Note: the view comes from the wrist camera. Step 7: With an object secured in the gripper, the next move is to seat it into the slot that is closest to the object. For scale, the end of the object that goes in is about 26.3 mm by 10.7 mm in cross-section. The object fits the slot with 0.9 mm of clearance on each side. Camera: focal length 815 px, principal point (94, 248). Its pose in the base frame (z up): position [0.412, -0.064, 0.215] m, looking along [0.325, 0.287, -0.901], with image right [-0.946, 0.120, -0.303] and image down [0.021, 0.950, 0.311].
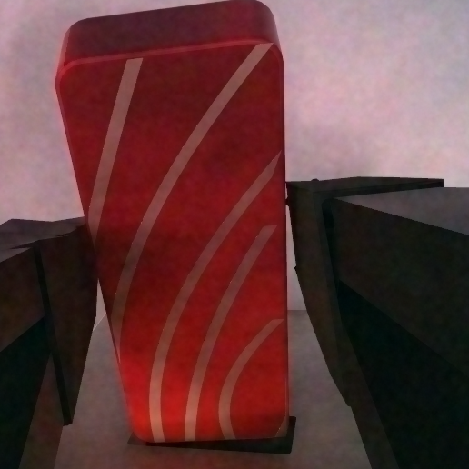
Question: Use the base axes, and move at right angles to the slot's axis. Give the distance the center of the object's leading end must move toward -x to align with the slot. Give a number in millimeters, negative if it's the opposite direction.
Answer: 0.1
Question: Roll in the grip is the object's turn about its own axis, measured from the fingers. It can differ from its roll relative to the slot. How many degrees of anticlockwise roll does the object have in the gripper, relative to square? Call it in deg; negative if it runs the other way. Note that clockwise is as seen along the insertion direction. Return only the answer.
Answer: -1
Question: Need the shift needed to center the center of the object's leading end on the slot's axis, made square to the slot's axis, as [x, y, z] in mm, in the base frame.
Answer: [-0.1, 0.0, 0.5]
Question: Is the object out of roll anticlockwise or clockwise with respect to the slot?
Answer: Anticlockwise
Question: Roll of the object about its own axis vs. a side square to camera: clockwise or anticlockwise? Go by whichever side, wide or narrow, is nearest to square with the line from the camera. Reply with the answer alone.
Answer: Clockwise
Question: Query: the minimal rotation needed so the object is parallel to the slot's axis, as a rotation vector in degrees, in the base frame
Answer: [24, 0, 4]
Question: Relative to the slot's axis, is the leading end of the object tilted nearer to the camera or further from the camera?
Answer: Further
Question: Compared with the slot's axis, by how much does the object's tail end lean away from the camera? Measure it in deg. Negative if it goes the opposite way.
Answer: -24
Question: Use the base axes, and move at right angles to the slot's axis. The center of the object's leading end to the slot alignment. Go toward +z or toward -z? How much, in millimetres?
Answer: +z, 0.5 mm
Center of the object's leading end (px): (210, 416)
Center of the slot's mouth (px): (212, 430)
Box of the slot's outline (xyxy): [126, 409, 296, 454]
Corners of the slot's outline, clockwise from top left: (143, 409), (296, 416), (290, 454), (126, 444)
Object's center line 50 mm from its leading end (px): (184, 195)
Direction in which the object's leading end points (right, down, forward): [0.16, 0.74, 0.65]
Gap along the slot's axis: 2.4 mm
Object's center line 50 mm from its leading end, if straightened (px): (186, 136)
